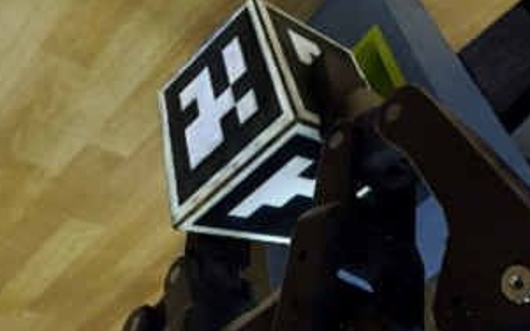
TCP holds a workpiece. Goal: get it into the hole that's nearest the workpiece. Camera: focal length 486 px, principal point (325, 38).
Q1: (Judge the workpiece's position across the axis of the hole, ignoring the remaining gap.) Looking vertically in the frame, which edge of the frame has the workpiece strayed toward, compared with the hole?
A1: The bottom edge
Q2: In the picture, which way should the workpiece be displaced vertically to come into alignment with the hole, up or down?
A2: Up
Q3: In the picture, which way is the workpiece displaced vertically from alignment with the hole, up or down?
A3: Down
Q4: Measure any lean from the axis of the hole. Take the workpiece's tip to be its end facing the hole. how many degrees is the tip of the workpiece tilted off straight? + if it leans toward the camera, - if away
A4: -12°
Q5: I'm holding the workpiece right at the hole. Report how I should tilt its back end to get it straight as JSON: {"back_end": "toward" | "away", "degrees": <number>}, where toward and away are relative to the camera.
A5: {"back_end": "away", "degrees": 12}
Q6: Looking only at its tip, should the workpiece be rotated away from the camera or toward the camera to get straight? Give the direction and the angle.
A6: Toward the camera, 12°
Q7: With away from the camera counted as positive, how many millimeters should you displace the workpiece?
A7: 7 mm
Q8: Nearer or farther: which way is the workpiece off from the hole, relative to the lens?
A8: Nearer
